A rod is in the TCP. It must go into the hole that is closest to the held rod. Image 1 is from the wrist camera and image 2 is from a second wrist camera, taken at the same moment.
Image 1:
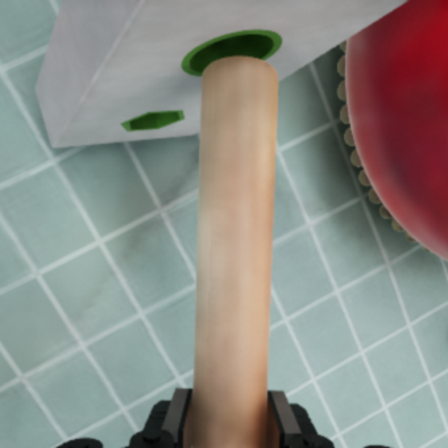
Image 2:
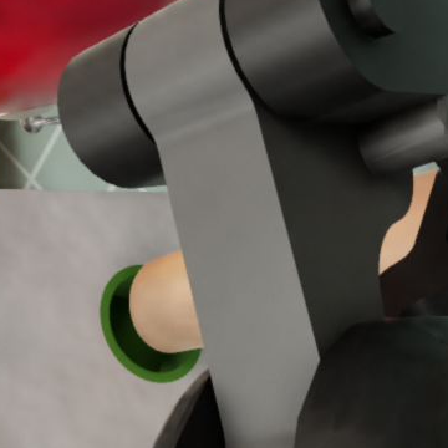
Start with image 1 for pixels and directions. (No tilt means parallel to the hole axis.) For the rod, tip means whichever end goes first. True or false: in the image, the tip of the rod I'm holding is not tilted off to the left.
True

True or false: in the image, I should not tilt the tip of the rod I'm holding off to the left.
False

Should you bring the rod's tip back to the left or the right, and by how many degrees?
The left, 13°

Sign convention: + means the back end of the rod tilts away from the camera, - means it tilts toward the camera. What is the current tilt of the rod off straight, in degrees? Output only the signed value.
-5

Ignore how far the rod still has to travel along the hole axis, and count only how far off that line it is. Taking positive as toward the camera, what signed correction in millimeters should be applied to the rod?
+2 mm

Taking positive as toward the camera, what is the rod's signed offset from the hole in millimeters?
-2 mm

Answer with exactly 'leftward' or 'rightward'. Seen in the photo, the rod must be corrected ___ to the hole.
leftward

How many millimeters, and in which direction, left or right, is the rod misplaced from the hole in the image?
2 mm, right
